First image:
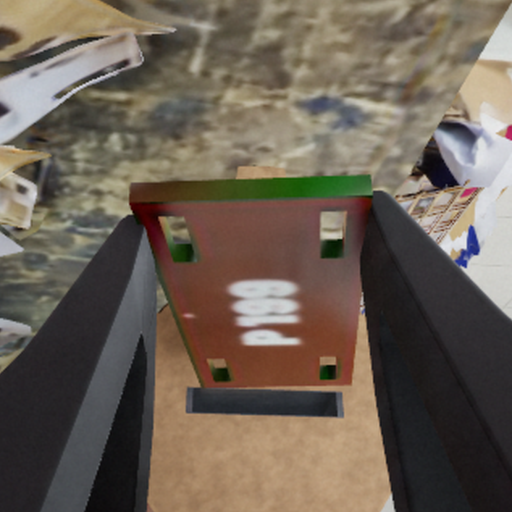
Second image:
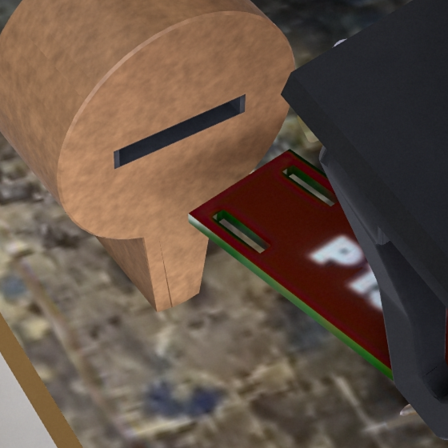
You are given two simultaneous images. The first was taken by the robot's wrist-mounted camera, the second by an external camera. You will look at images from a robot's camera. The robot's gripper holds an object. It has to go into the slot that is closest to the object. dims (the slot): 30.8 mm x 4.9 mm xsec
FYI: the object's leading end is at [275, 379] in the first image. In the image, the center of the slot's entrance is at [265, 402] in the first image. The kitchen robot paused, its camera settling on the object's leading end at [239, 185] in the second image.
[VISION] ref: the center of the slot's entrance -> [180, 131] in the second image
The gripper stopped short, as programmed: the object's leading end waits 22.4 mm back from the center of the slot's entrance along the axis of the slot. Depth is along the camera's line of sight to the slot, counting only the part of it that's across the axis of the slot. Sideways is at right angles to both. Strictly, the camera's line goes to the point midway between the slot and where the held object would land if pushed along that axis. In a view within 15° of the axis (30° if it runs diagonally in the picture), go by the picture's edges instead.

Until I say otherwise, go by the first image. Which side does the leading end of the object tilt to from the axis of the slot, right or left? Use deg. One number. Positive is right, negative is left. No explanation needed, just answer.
7.5
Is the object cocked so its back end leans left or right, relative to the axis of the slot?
left
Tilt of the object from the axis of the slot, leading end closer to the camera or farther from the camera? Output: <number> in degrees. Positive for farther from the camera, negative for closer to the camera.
5.9
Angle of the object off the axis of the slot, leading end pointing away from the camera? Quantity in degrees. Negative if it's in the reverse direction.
5.9
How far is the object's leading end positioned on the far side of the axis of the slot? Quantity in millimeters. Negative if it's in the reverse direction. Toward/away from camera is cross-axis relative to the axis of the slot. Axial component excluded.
-2.5
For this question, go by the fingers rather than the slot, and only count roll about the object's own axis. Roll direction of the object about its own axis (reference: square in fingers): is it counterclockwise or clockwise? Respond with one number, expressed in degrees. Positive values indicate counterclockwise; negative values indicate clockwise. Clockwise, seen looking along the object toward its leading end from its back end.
-1.8
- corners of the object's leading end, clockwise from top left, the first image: [201, 374], [350, 370], [351, 385], [201, 388]
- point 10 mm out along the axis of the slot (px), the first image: [270, 387]
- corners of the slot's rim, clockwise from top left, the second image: [119, 150], [240, 97], [239, 113], [119, 166]
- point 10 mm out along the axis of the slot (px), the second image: [205, 158]
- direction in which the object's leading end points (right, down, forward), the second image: [-0.62, -0.52, 0.59]
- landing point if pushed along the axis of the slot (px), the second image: [182, 122]
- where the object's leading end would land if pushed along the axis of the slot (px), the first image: [263, 414]
